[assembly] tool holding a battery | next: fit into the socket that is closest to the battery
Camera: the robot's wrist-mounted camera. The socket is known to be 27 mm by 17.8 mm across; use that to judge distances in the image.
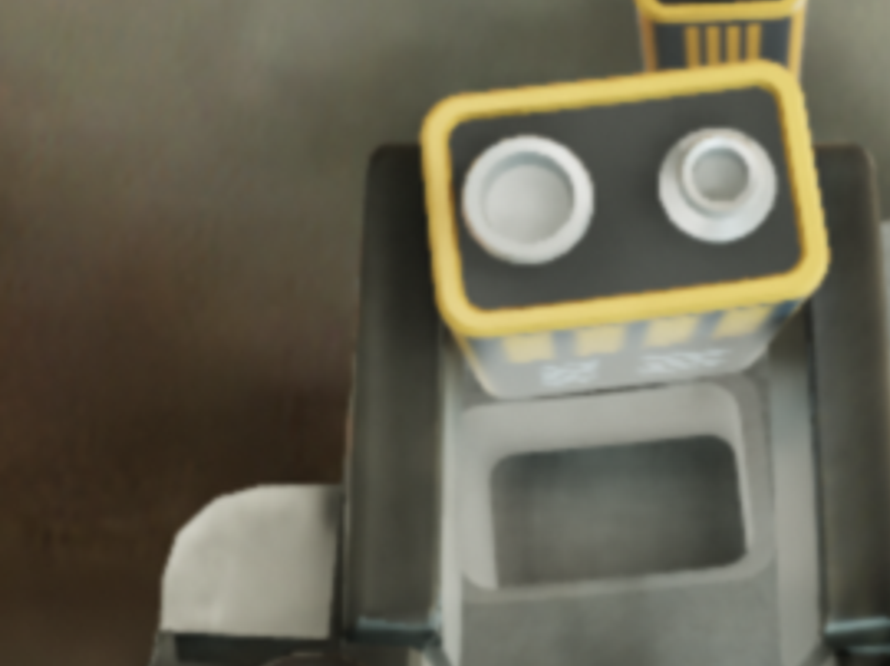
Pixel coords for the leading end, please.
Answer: (612, 297)
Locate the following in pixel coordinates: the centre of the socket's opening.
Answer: (599, 486)
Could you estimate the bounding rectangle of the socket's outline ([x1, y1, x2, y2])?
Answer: [448, 379, 757, 591]
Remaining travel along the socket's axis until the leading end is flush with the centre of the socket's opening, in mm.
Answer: Unclear from nearly end-on: about 0 to 18 mm. A side view would help.
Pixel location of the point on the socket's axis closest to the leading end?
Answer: (594, 474)
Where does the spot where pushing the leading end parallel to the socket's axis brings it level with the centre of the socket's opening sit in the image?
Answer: (617, 316)
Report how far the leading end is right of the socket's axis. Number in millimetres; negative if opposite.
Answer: 1.7
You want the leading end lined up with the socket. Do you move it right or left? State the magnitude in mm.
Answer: 1.7 mm left
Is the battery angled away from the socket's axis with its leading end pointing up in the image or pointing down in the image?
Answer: Up
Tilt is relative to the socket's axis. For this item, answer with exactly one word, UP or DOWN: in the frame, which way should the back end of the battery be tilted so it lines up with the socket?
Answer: UP
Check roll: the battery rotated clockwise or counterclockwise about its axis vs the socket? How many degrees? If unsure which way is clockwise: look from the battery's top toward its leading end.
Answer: 1.6° counterclockwise
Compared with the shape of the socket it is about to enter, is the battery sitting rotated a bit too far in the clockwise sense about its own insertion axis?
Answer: No
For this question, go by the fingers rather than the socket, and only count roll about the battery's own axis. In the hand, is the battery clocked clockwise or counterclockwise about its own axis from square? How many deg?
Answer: 6.7° counterclockwise
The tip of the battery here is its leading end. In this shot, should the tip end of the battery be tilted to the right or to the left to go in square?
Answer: It should be tilted to the right.
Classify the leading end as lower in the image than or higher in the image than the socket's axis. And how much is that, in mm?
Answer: 16.5 mm higher
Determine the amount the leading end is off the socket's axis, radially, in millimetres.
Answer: 16.6
